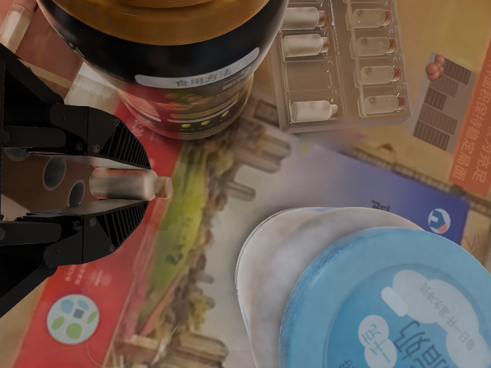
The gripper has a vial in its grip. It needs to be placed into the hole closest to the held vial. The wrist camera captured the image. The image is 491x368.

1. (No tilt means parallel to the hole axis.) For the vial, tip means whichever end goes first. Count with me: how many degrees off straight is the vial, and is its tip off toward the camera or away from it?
12 degrees, away from the camera.

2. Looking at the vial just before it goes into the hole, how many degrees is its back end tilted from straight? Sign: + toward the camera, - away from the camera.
+12°

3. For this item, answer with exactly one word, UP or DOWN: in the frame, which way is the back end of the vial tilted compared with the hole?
UP

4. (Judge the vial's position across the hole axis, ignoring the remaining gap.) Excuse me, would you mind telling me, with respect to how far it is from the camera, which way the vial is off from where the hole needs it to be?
Too near the camera

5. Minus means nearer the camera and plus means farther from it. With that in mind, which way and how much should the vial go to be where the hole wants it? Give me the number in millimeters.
+3.9 mm
